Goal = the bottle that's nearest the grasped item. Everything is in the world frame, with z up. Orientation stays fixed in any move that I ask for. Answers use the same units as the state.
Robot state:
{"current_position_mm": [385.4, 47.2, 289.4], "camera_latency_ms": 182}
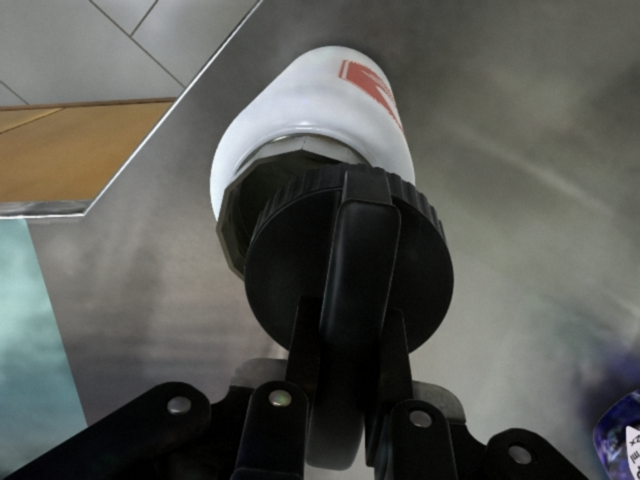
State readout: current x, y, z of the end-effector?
[385.4, 47.2, 289.4]
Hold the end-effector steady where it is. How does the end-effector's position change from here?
[0.0, 0.0, 0.0]
